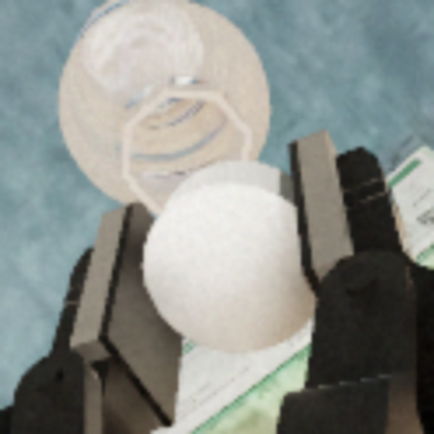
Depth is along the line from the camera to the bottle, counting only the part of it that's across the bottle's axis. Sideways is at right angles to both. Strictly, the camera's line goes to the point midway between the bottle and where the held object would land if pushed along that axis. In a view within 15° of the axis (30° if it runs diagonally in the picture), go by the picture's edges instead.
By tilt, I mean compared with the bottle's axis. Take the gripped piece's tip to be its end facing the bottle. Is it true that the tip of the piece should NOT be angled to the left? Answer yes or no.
no
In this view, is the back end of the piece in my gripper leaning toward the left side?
Yes
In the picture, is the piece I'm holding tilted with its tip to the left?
No
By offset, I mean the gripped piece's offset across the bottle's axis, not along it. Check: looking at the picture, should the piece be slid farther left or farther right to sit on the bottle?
Farther left
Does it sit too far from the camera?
Yes.
